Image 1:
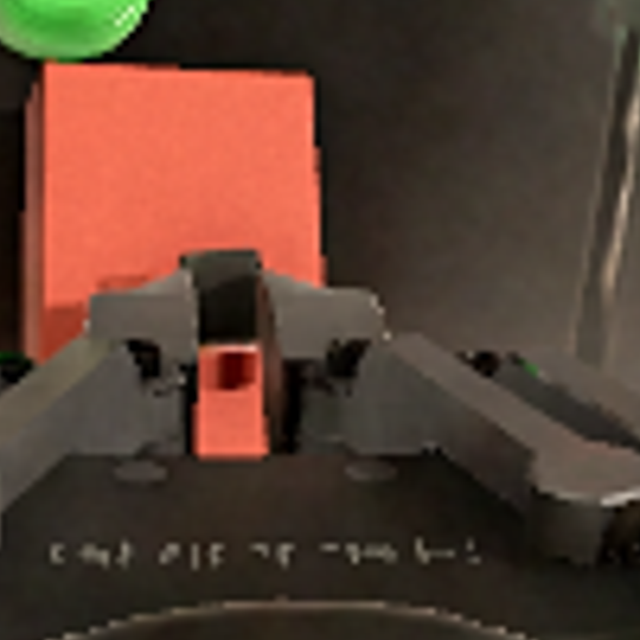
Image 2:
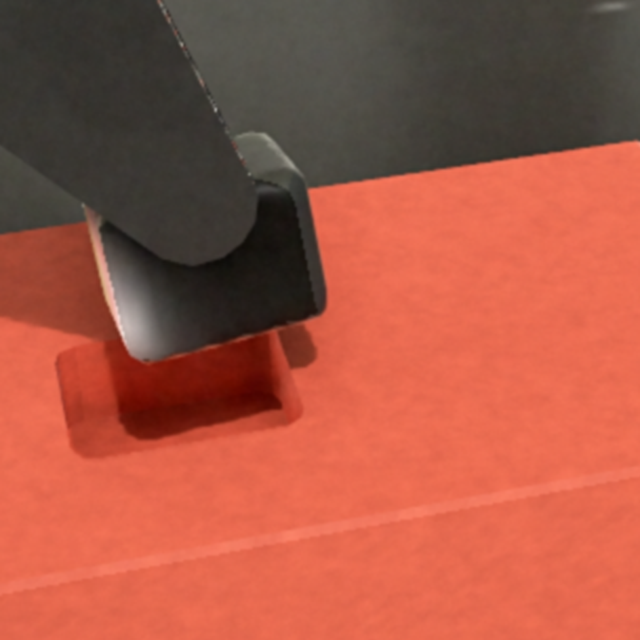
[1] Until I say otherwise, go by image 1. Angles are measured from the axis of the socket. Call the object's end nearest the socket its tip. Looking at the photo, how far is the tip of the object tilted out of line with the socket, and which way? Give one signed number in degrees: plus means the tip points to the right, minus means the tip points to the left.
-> 11°
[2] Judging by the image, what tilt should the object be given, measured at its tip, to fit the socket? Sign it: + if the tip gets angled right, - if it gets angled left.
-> -11°
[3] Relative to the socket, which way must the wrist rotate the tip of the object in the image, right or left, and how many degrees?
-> Left, 11 degrees
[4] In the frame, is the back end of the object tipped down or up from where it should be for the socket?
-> down
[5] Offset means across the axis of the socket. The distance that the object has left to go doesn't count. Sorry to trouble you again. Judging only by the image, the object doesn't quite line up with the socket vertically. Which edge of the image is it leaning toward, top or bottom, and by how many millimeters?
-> Top, 3 mm
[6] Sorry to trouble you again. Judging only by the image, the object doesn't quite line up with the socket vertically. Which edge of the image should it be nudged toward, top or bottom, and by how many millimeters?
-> Bottom, 3 mm
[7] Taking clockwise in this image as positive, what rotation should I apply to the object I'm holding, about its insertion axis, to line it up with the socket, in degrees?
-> +3°
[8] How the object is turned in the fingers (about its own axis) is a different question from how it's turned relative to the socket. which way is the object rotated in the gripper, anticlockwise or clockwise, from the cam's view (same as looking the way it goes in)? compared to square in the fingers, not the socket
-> anticlockwise
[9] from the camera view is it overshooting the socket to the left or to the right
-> to the right
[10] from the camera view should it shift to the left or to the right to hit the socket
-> to the left
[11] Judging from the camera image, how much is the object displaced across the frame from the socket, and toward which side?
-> 1 mm toward the right
